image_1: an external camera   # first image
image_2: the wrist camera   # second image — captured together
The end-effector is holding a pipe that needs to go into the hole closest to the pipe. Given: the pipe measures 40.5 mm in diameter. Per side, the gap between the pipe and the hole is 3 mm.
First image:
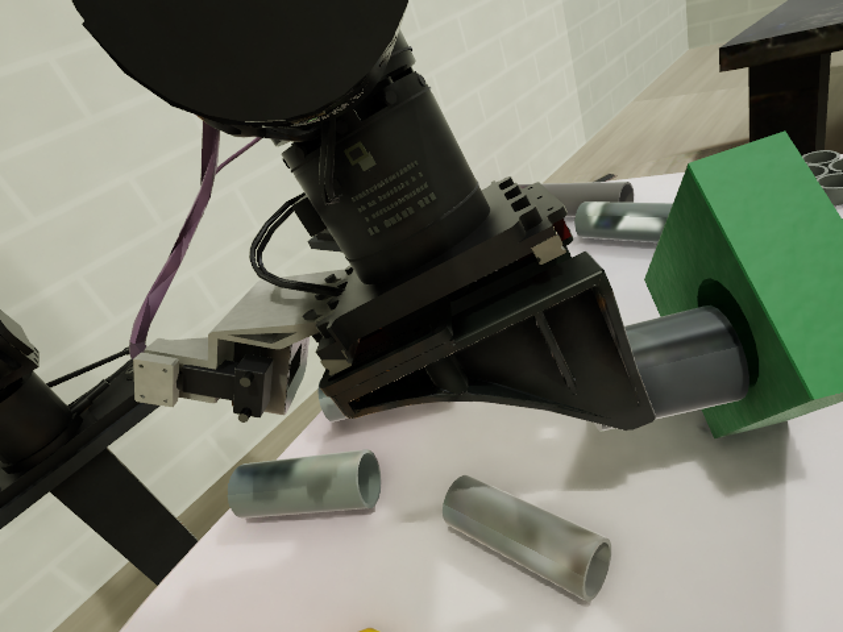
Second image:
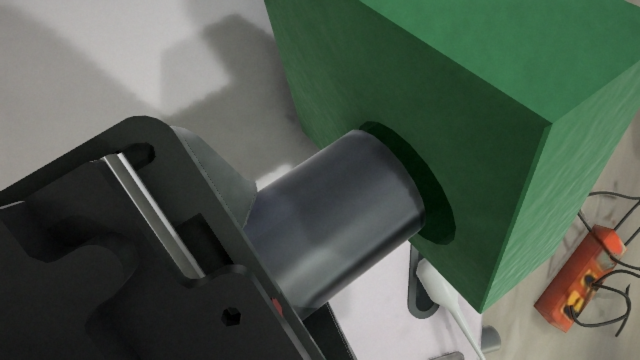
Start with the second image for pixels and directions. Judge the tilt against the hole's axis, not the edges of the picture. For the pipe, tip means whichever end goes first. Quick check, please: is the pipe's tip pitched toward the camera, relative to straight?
No
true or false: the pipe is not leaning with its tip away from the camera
false
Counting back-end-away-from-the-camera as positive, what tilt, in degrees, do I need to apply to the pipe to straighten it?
2 degrees
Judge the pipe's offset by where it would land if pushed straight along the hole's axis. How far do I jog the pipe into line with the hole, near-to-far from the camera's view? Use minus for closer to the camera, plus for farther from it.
-9 mm
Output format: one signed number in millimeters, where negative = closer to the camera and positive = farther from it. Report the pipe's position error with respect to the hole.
9
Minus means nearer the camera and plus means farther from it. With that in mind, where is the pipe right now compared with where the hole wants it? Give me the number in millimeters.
+9 mm
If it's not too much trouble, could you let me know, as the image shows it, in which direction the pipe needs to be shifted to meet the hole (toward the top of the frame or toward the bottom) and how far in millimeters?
Toward the bottom of the frame, 4 mm
